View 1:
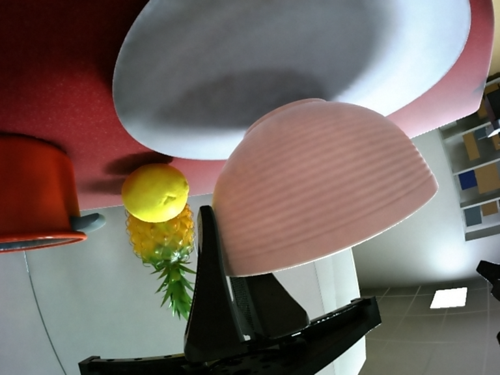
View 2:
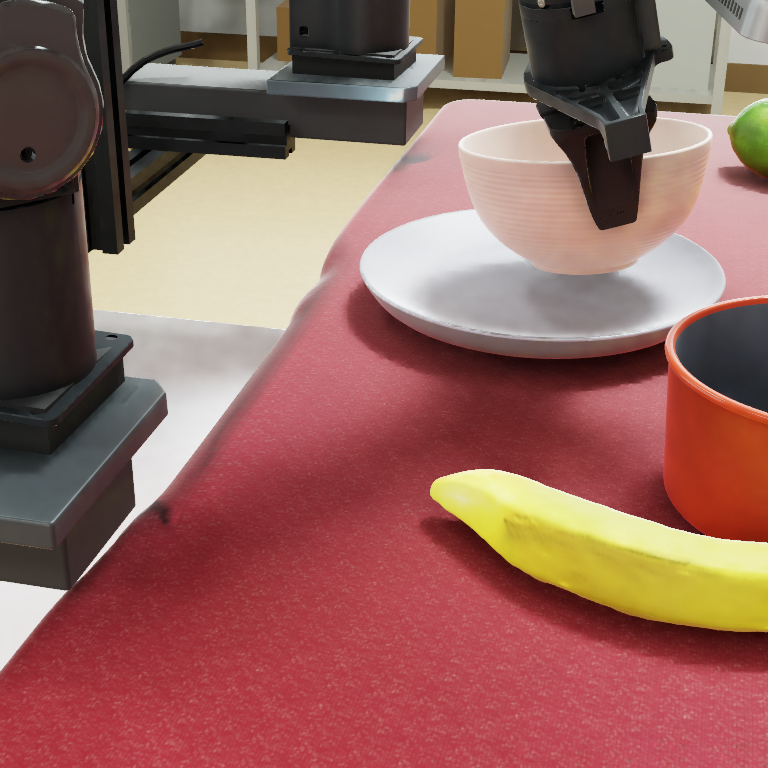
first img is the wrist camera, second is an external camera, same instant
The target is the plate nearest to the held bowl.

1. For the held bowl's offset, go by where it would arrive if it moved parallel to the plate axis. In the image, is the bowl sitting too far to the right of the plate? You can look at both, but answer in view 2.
Yes

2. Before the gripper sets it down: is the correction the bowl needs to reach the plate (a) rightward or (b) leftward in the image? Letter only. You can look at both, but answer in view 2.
b

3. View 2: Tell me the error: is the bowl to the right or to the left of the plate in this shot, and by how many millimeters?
To the right, 26 millimeters

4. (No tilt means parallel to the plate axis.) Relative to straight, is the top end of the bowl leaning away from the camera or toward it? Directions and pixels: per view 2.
It leans 6 degrees away from the camera.

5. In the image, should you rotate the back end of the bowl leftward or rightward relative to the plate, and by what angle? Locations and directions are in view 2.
Rightward, 6°
